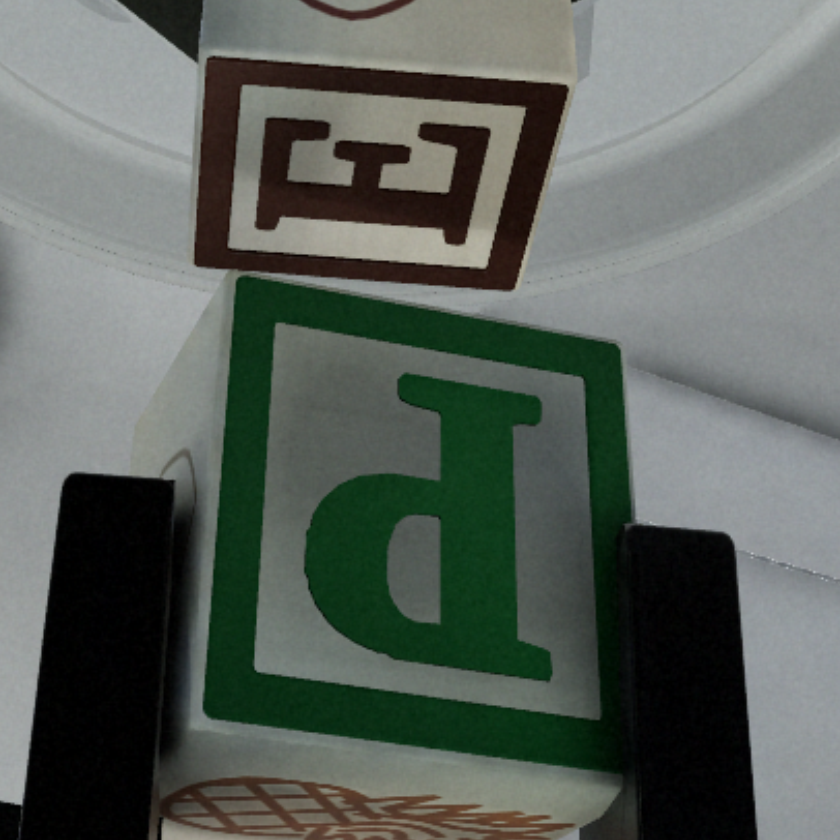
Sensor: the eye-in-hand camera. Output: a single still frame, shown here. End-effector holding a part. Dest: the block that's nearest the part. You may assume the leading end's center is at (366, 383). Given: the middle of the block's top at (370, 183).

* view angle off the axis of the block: 53 degrees
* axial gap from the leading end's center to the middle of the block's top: 18 mm
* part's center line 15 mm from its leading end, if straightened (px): (362, 576)
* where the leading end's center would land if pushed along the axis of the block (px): (370, 186)

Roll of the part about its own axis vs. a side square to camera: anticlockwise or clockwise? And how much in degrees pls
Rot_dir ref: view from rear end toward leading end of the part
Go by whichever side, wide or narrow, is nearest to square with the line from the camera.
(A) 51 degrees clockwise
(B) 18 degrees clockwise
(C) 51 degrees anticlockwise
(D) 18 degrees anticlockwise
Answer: B

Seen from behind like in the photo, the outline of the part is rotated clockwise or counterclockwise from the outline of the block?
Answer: clockwise

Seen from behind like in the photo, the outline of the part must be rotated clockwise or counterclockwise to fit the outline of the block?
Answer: counterclockwise

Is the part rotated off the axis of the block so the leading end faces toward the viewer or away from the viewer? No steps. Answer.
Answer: toward

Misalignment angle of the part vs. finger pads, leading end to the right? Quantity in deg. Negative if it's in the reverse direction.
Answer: 0
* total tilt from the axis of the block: 7 degrees
